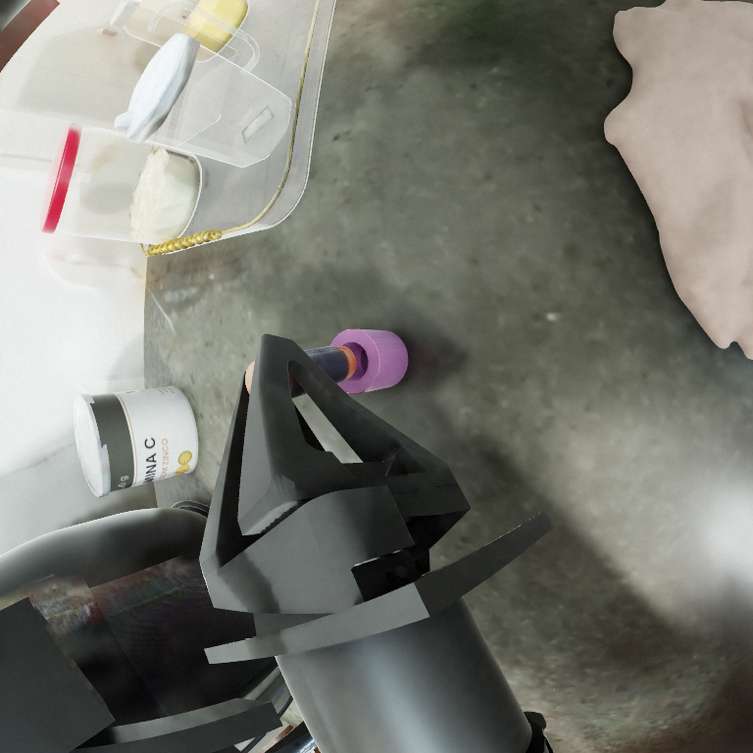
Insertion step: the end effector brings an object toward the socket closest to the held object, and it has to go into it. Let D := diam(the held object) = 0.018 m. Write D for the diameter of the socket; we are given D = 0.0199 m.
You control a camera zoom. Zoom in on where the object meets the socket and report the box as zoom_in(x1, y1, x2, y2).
zoom_in(240, 290, 390, 440)
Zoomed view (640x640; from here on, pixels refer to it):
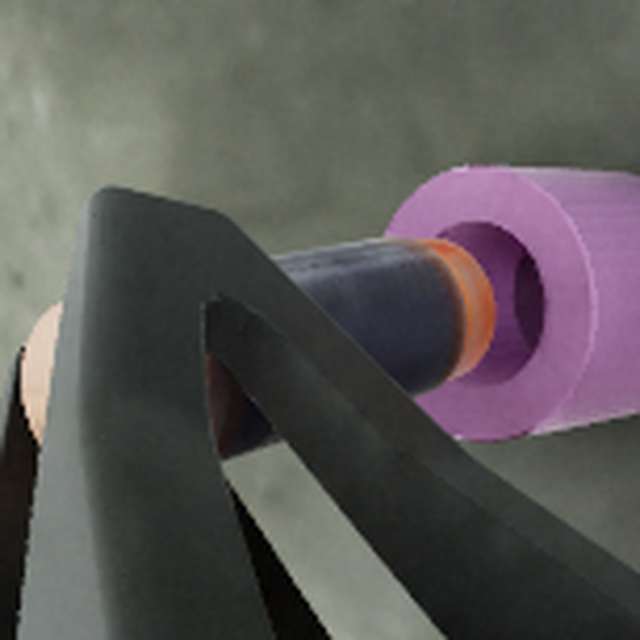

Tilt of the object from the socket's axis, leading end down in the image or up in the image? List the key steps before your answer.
Leading end at (435, 308)
30 mm back along its center line: (277, 347)
If it were straight, that would be at (253, 324)
The difference has a component of 24.9 px down in the image
At about 10.11 px/mm, that's 24.9 / 10.11 = 2.5 mm
Its rear end leans asin(2.5 / 30) = 5° that way, so its leading end points up in the image
Answer: up

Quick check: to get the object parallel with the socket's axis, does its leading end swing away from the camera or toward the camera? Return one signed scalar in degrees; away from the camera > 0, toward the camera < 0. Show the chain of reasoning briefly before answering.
If it were straight, the object would be seen about 37° from end-on
It's seen about 32° from end-on
Its rear end leans 37 - 32 = 5° toward the camera, so its leading end points away from the camera
Answer: -5

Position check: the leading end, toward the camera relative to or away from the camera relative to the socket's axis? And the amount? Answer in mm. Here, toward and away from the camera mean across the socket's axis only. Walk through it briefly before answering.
Leading end at (435, 308), socket at (475, 304)
Gap along the axis ≈ 7.7 mm
Pushed straight in, it lands at (474, 305)
Its miss has a component of 1.1 px away from the camera
Scale that way ≈ 6.86 px/mm
Offset = 1.1 / 6.86 = 0.2 mm
Answer: away, 0.2 mm
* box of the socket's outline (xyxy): [409, 220, 545, 388]
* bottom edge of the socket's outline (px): (482, 388)
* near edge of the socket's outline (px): (545, 298)
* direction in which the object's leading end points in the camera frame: [0.44, -0.16, 0.88]
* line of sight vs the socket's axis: 36°
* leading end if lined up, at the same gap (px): (436, 308)
